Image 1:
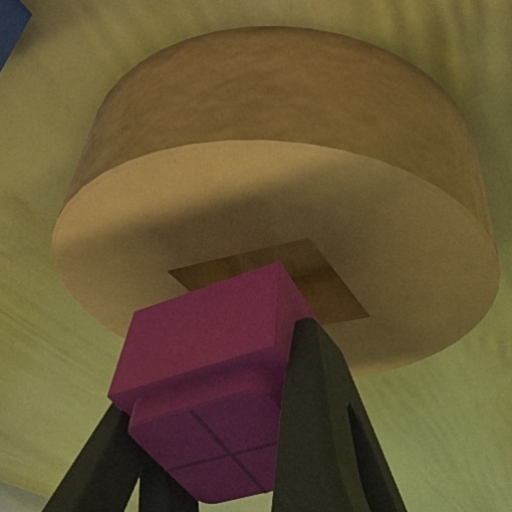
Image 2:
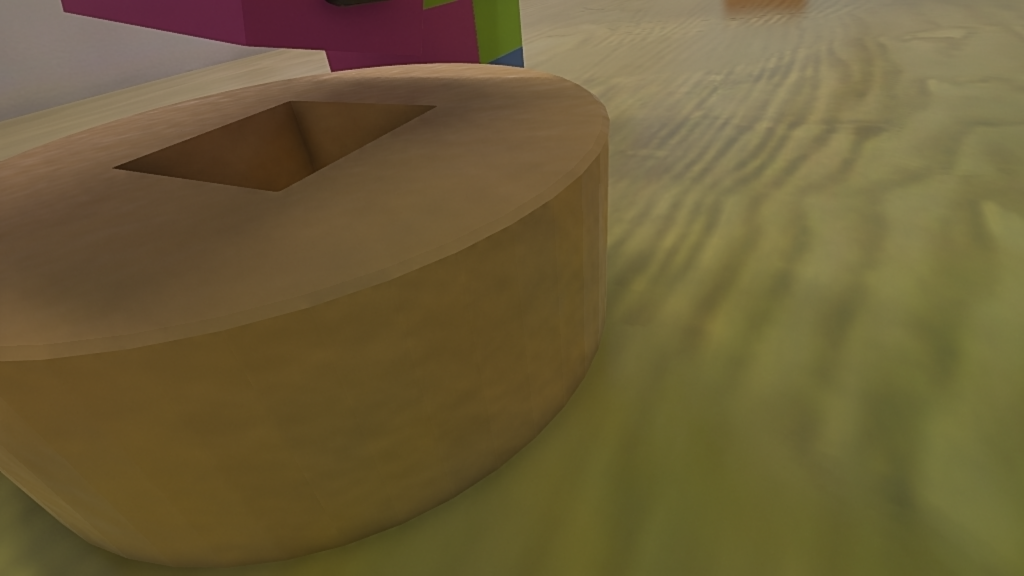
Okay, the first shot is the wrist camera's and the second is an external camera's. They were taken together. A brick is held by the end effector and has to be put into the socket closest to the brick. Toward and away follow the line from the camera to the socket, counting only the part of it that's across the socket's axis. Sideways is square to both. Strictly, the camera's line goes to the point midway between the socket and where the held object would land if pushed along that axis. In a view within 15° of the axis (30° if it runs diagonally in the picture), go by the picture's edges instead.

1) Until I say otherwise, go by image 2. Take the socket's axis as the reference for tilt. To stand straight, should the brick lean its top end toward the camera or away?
toward

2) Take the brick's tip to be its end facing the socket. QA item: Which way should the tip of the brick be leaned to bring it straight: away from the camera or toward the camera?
The tip should be leaned 1.9° away from the camera.

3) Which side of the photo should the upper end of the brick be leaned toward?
The left.

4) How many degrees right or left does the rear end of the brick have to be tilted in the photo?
15.2° left.

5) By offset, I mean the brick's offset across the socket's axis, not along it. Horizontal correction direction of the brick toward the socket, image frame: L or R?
L

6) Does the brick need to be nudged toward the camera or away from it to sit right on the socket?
Toward it

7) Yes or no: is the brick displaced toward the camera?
No

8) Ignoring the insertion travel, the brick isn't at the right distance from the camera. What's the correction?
Bring it closer to the camera.
